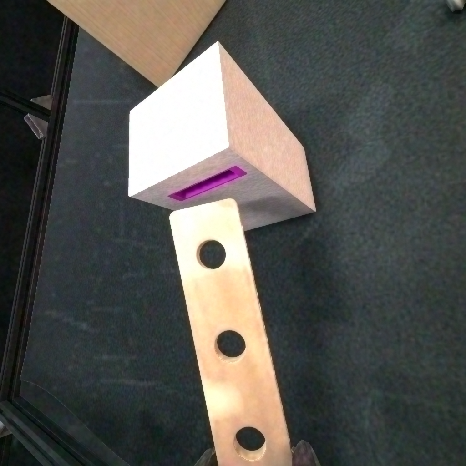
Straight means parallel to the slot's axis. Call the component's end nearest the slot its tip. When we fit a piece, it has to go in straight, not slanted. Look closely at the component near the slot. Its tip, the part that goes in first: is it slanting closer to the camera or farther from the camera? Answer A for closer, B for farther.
A
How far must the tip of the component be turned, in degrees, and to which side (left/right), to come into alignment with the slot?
8 degrees, right
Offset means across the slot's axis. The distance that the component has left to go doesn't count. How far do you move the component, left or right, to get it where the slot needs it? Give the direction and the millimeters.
1.7 mm right
